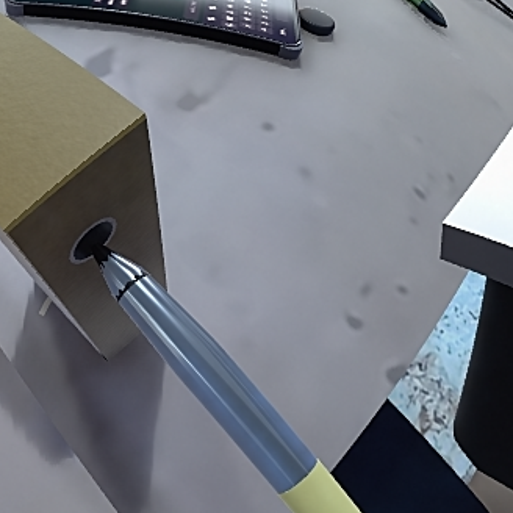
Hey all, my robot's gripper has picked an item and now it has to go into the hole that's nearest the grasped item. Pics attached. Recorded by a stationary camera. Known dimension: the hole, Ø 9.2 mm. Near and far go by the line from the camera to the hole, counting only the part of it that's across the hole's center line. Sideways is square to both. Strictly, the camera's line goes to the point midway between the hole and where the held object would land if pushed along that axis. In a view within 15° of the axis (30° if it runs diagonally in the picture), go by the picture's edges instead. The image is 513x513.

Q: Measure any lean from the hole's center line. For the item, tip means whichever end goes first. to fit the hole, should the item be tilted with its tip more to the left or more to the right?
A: left

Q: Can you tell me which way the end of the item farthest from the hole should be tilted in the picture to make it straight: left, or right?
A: Right

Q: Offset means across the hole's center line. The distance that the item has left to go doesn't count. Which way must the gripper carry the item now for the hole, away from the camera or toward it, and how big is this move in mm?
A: Away from the camera, 4.6 mm.

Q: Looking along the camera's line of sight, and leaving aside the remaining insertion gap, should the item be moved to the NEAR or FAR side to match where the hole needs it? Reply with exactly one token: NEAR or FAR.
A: FAR

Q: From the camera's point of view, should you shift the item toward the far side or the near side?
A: The far side

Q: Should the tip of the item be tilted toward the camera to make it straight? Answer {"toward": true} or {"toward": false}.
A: {"toward": false}

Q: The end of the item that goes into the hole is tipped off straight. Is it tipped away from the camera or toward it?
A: toward

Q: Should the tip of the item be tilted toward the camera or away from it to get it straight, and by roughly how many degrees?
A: Away from the camera, 4°
